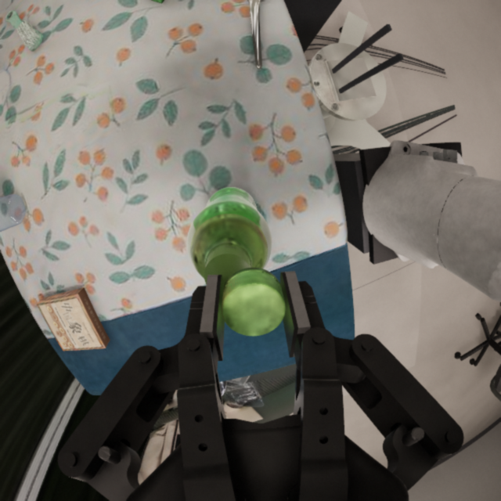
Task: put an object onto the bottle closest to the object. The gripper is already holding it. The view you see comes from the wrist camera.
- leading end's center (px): [252, 294]
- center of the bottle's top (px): [227, 276]
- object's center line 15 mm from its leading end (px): [253, 309]
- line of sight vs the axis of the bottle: 25°
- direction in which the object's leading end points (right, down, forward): [-0.02, -0.33, 0.94]
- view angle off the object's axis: 29°
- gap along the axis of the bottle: 7.5 mm
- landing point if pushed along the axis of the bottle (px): [251, 287]
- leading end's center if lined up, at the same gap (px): [227, 282]
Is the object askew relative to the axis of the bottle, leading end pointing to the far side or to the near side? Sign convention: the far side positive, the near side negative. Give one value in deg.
0
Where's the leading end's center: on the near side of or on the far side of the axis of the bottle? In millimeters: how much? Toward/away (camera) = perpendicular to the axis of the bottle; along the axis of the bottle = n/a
far side, 7.4 mm
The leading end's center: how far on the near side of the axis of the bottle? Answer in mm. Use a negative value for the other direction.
-7.4
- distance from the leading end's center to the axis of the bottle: 14.5 mm
